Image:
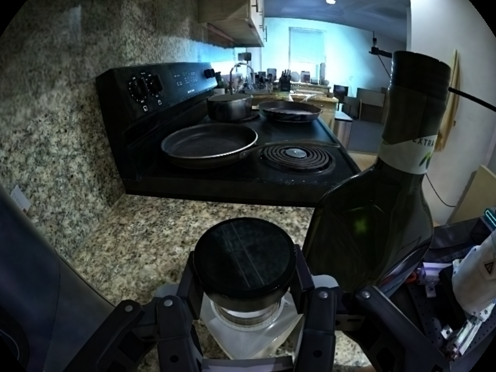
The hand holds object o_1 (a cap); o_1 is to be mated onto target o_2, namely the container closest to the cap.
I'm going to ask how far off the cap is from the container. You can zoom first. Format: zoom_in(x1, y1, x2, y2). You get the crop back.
zoom_in(160, 210, 300, 350)
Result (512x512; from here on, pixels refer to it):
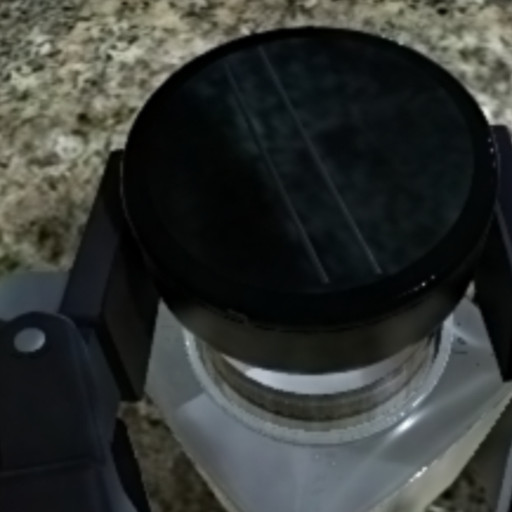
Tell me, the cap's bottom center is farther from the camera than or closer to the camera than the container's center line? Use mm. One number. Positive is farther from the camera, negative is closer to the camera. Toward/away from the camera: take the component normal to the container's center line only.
-0.9
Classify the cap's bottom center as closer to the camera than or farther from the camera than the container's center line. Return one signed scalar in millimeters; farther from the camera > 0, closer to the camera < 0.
-0.9
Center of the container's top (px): (316, 282)
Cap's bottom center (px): (312, 221)
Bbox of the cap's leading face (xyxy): [145, 99, 480, 377]
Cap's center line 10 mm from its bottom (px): (310, 186)
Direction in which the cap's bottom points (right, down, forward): [0.01, 0.84, 0.54]
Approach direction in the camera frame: [0.02, 0.83, 0.56]
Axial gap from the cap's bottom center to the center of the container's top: 23.9 mm
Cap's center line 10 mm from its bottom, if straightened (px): (310, 187)
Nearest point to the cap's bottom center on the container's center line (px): (313, 216)
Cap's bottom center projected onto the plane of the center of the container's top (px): (315, 286)
